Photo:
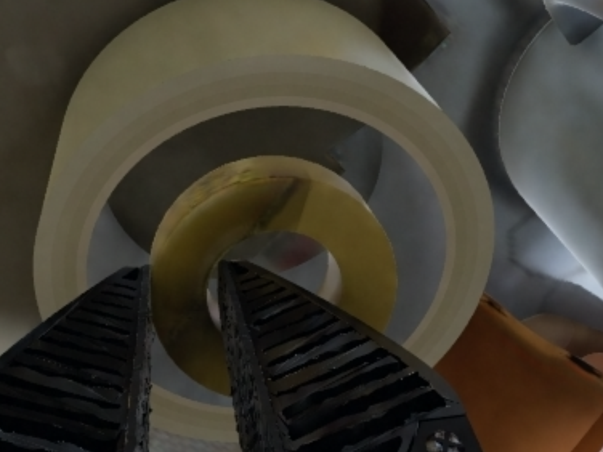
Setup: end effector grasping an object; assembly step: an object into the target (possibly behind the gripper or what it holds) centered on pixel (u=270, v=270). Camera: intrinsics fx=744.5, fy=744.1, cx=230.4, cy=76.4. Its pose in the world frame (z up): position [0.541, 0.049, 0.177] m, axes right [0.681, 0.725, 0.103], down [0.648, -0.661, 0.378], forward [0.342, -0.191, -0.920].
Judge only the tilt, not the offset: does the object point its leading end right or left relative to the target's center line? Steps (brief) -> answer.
Leading end at [266, 263]
10 mm back along its center line: [274, 289]
If it were straight, that would be at [273, 295]
The difference has a component of 1.8 px right
At about 5.28 px/mm, that's 1.8 / 5.28 = 0.3 mm
Its tail end leans asin(0.3 / 10) = 2° that way, so its leading end points left
So: Left
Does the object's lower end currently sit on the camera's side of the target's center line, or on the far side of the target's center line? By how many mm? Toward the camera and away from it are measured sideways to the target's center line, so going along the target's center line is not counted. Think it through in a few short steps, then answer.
Leading end at [266, 263], target at [270, 270]
Gap along the axis ≈ 3.8 mm
Pushed straight in, it lands at [263, 252]
Its miss has a component of 19.5 px towards the camera
Scale that way ≈ 3.95 px/mm
Offset = 19.5 / 3.95 = 4.9 mm
So: Camera's side, 4.9 mm
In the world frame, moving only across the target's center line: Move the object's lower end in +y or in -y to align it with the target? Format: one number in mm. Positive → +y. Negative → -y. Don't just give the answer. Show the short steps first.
Move right ≈ 0.5 mm, along [0.51, 0.86, 0.00]
Move away from the camera ≈ 4.9 mm, along [0.86, -0.51, 0.00]
y: 0.5 × 0.86 + 4.9 × -0.51 = -2.1 mm
So: -2.1
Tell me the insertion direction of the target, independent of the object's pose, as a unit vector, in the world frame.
[0.00, 0.00, -1.00]
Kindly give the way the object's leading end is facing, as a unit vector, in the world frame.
[0.09, -0.09, -0.99]
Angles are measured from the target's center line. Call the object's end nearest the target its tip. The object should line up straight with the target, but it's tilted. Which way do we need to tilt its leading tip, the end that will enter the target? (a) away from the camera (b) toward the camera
b
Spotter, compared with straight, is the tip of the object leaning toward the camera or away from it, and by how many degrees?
Away from the camera, 7°
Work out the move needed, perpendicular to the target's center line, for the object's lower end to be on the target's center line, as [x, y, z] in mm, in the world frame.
[4.5, -2.1, 0.0]
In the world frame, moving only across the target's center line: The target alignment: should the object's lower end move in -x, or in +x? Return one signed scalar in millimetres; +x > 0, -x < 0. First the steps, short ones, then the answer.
Move right ≈ 0.5 mm, along [0.51, 0.86, 0.00]
Move away from the camera ≈ 4.9 mm, along [0.86, -0.51, 0.00]
x: 0.5 × 0.51 + 4.9 × 0.86 = 4.5 mm
So: +4.5
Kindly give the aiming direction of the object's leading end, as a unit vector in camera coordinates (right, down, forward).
[-0.11, -0.25, 0.96]
